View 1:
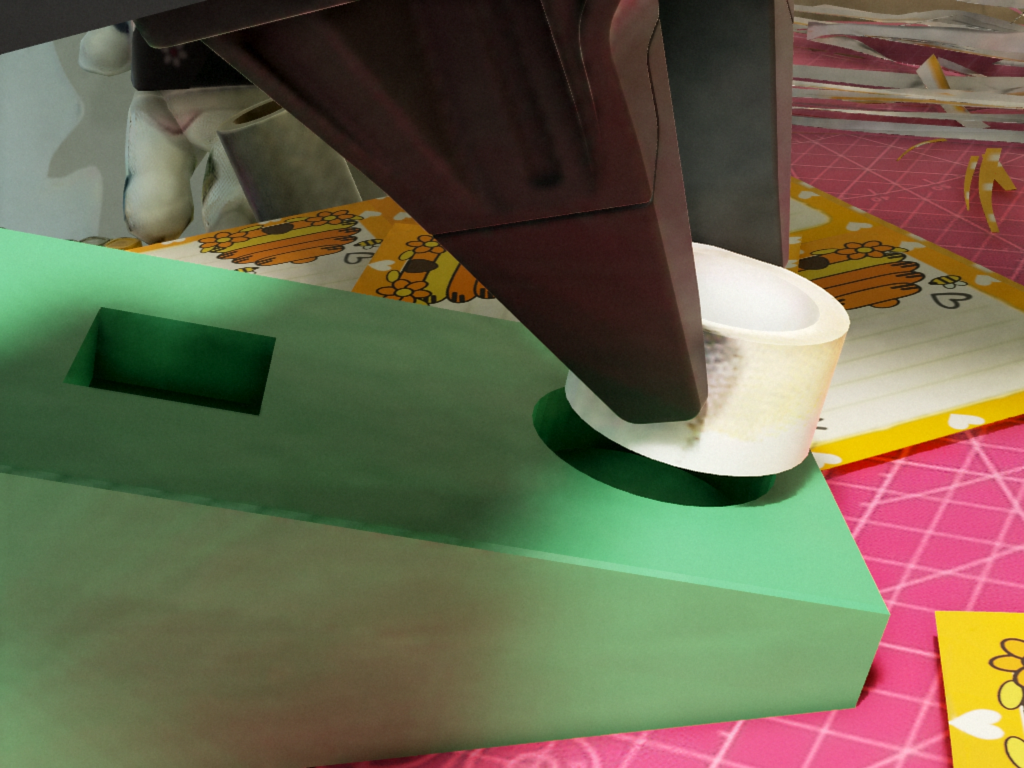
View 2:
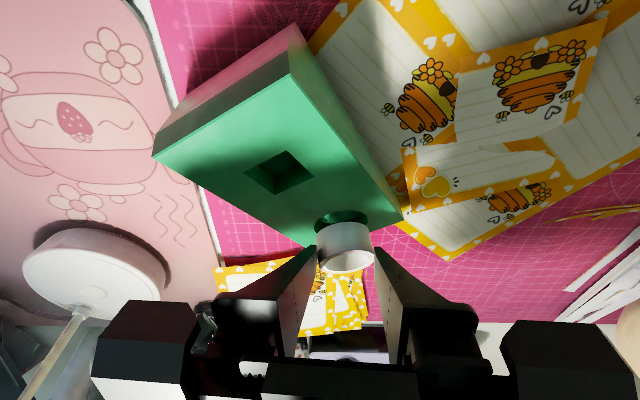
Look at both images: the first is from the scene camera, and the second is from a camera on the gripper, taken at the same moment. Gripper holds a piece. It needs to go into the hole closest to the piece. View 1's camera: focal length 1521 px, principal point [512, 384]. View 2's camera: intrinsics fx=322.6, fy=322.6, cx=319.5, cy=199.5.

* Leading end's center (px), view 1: [687, 412]
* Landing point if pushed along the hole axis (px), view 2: [340, 227]
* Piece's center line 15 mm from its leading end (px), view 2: [345, 257]
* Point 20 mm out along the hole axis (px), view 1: [691, 312]
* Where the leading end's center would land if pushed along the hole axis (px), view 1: [675, 450]
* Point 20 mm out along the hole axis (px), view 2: [346, 253]
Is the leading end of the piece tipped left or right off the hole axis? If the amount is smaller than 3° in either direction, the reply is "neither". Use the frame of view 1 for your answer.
neither
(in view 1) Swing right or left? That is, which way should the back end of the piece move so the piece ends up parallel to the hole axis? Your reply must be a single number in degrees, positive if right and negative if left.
0.7
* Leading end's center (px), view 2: [341, 235]
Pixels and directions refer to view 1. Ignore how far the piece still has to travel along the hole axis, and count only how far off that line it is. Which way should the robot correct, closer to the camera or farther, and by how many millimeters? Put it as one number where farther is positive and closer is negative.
+1.0 mm
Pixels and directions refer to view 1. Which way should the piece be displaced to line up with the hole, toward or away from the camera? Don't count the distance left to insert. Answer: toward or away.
away
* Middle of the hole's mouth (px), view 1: [654, 441]
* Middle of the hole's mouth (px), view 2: [340, 224]
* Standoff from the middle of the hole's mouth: 6.1 mm
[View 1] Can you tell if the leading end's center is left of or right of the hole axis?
Right
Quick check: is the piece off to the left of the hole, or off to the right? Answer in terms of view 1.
It's off to the right.
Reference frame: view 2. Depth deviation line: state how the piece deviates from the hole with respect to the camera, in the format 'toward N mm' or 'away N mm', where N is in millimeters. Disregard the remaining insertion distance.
away 3.4 mm
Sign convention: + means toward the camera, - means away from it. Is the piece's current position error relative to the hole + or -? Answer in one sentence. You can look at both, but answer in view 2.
The error is -.
